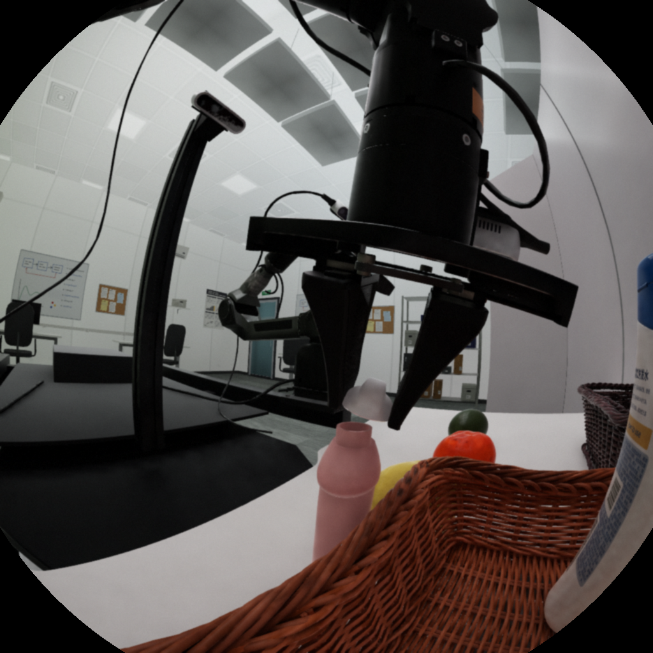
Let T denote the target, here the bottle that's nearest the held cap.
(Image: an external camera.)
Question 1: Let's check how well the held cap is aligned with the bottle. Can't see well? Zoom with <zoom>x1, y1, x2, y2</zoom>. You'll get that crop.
<zoom>320, 340, 420, 440</zoom>
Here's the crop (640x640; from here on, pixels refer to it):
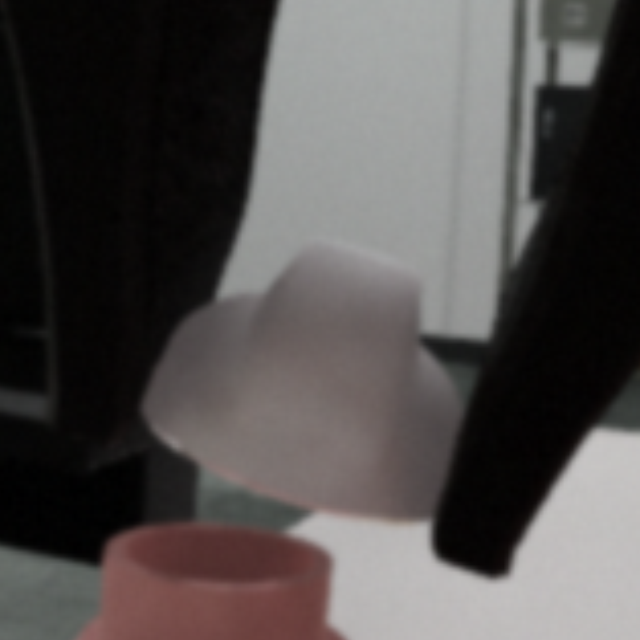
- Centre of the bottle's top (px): [218, 553]
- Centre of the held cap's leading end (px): [289, 462]
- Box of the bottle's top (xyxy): [105, 523, 333, 588]
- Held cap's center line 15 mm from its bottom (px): [349, 301]
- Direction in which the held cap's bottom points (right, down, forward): [-0.32, 0.95, -0.02]
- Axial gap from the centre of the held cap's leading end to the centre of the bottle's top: 6.6 mm
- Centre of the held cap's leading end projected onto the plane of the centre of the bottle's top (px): [283, 534]

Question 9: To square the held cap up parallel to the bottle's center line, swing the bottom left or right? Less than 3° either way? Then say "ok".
Right

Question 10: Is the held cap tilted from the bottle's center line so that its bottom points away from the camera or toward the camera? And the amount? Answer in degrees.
Away, 1°

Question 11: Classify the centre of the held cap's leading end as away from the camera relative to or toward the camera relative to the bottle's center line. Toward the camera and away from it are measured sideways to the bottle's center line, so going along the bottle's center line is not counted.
Away

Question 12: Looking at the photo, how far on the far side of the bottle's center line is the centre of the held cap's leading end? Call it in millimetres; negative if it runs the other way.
7.4
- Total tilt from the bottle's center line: 16°
